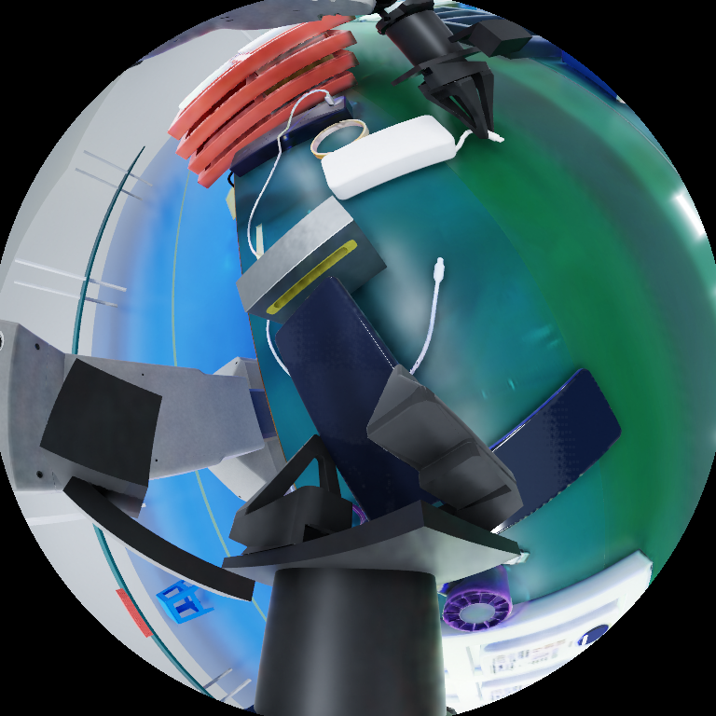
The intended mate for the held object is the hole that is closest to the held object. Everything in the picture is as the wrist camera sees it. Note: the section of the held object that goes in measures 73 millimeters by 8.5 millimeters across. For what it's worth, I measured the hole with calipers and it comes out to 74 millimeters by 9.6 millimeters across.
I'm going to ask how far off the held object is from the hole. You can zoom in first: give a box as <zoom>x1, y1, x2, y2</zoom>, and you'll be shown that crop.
<zoom>160, 230, 500, 570</zoom>
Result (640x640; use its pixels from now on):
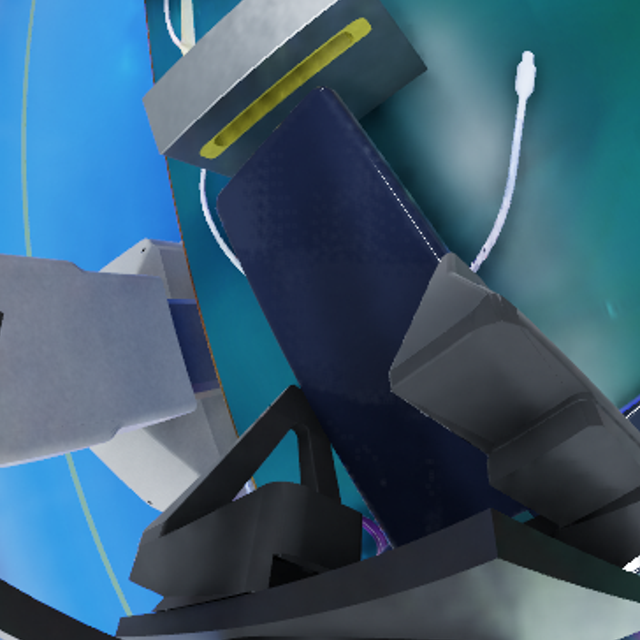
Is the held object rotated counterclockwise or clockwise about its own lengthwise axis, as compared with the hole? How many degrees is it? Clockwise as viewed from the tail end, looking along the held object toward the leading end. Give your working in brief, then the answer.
Across its leading end, its midline runs from (220,198) to (321,85)
Matched to the hole, that would run from (213,196) to (327,90)
So it's rolled about 7° counterclockwise
=> counterclockwise, 7°
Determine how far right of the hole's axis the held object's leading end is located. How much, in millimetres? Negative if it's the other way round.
-15.2
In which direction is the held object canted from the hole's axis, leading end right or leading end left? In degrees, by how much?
left, 2°
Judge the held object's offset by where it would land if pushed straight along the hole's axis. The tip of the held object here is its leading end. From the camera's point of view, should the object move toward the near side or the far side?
Toward the near side.
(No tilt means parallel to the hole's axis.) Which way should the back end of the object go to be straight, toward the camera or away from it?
Away from the camera, by 6°.
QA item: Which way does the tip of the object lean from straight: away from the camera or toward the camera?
The tip leans 6° away from the camera.
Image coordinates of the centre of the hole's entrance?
(280,90)
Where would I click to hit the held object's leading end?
(266,145)
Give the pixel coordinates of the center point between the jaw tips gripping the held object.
(374,339)
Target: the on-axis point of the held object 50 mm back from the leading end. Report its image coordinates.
(320,239)
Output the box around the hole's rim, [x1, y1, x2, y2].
[215, 32, 353, 145]
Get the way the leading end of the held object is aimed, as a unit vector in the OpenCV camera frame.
[-0.49, -0.78, 0.39]
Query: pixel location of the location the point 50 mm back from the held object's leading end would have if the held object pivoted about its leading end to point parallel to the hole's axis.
(318,247)
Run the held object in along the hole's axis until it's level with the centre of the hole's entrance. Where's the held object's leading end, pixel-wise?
(253,119)
